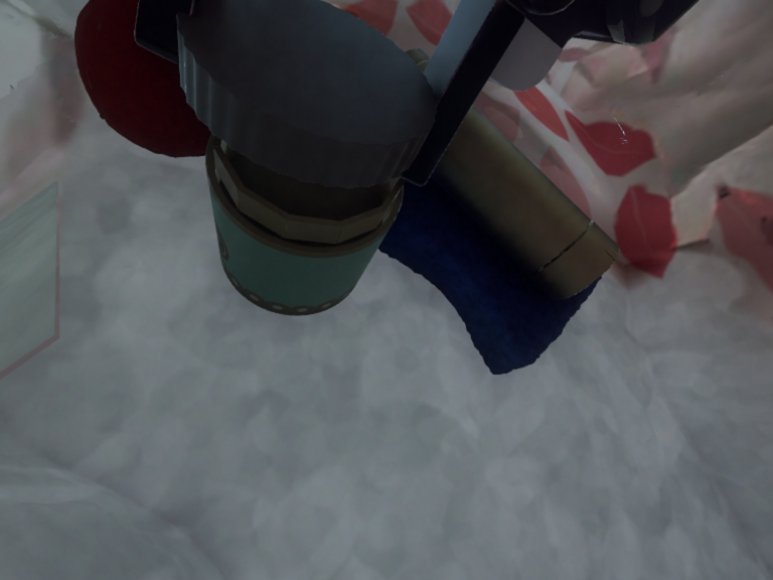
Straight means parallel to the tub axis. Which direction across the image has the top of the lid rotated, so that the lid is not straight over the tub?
Right
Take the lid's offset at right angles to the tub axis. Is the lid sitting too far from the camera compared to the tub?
Yes
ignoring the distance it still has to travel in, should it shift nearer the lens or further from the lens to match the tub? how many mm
nearer the lens, 4 mm
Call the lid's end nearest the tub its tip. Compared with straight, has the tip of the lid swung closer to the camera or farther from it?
closer
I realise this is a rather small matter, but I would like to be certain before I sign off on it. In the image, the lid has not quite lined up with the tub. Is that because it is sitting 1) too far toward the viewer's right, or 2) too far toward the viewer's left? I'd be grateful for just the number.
2
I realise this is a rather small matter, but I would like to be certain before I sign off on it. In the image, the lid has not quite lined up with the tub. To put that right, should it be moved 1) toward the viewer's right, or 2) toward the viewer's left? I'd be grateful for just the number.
1
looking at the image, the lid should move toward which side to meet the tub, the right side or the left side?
the right side
